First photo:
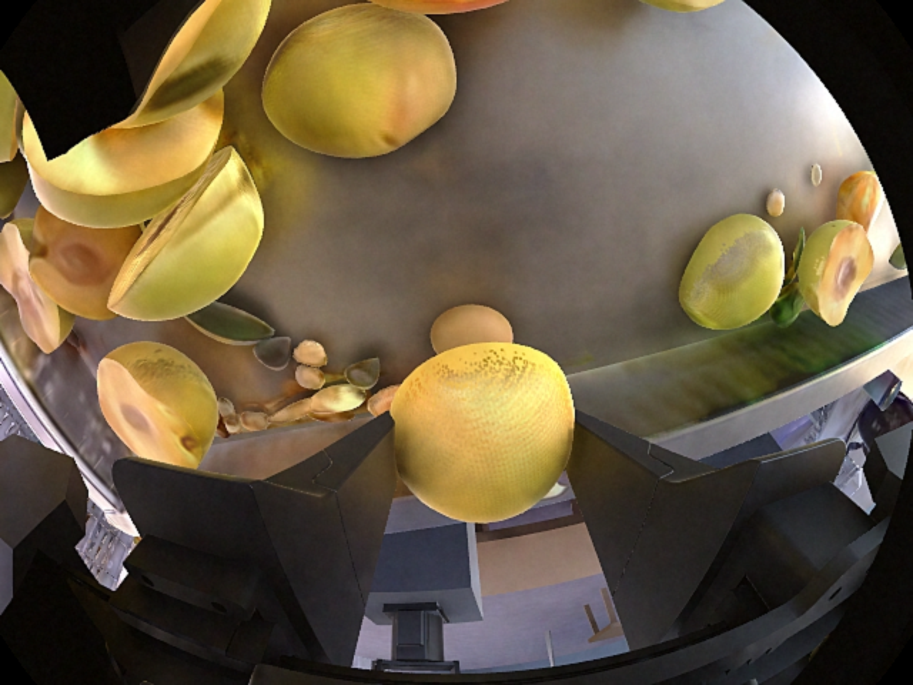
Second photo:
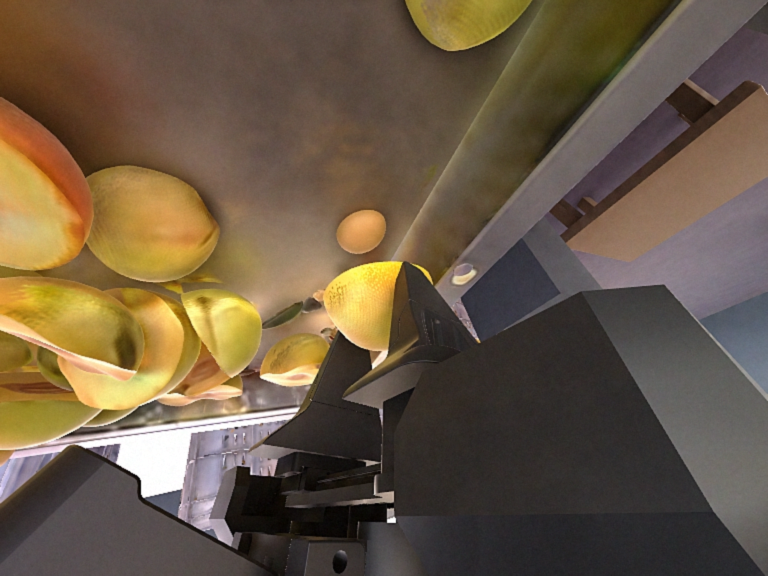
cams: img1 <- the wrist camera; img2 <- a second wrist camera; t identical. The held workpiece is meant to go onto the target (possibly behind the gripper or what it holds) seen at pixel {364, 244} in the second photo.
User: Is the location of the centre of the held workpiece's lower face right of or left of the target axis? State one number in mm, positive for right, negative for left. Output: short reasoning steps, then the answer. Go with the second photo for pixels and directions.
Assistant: Leading end at (380, 292), target at (364, 244)
Gap along the axis ≈ 34.6 mm
Pushed straight on, it lands at (368, 245)
Its miss has a component of 3.3 px right
Scale that way ≈ 1.67 px/mm
Offset = 3.3 / 1.67 = 2.0 mm
So: +2.0

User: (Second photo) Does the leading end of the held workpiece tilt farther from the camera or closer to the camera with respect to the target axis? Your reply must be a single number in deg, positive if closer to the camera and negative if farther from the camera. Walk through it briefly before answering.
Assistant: If it were straight, the held workpiece would be seen about 58° from end-on
It's seen about 62° from end-on
Its rear end leans 62 - 58 = 4° farther from the camera, so its leading end points closer to the camera
So: +4

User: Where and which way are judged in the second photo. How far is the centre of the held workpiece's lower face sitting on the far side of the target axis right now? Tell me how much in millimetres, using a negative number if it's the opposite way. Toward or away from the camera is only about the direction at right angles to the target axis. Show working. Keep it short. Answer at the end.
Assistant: The second photo: leading end at (380, 292), target at (364, 244)
The first photo: leading end at (485, 423), target at (474, 353)
Let g be the gap along the axis, d the offset away from the second photo's camera, and s the offset to the right in the second photo
s ≈ 2.0 mm
In the second photo it looks 26.4 mm out along the axis: 0.74 g + 0.68 d - 0.01 s = 26.4
In the first photo it looks -0.1 mm across the axis (right is positive): -0.83 d + 0.55 s = -0.1
Solving: g = 34.4 mm, d = 1.4 mm
So: +1.4

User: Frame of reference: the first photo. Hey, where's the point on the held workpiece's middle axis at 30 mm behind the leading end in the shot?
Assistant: (491, 509)

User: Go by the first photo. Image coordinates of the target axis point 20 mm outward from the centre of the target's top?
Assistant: (480, 387)

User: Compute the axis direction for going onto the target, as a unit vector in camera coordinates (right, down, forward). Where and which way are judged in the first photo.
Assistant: [-0.05, -0.54, 0.84]

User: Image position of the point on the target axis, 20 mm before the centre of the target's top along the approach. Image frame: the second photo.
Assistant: (371, 270)

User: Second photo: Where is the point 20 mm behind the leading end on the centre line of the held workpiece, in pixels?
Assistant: (389, 326)

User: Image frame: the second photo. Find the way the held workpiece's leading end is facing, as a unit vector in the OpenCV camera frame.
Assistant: [-0.24, -0.84, 0.49]

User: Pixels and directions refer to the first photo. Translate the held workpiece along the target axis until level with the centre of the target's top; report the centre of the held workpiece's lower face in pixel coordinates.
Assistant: (475, 358)
